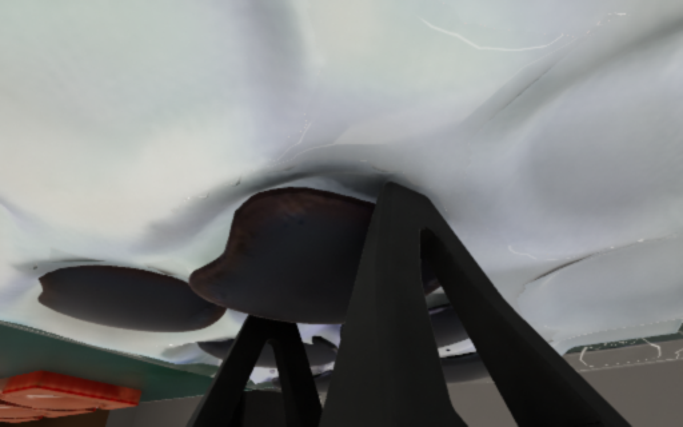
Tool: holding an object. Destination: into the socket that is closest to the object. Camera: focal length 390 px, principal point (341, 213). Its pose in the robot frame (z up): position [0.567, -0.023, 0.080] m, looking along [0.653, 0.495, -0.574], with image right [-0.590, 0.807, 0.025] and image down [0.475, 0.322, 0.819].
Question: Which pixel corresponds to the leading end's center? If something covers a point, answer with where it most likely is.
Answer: (322, 270)
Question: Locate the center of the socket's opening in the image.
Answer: (332, 254)
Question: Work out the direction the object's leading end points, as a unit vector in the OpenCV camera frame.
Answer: [-0.05, -0.82, 0.57]
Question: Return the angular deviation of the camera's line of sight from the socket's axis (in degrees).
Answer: 61
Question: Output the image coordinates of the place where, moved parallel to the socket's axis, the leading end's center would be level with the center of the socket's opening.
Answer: (322, 241)
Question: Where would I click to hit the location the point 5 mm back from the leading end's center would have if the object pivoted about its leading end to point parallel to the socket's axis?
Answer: (322, 285)
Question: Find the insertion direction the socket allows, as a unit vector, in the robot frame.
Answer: [0.00, 0.00, -1.00]
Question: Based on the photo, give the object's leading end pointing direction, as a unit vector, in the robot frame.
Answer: [0.01, -0.02, -1.00]
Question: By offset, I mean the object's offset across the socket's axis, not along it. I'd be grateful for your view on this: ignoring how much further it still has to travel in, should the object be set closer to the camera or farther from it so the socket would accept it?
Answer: farther
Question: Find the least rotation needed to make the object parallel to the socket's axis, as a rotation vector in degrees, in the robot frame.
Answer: [1, 1, 0]
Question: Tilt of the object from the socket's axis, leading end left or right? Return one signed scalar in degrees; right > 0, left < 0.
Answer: -2
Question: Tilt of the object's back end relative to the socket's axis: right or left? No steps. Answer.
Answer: right
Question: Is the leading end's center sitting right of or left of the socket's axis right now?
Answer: left
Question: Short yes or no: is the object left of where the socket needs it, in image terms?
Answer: Yes
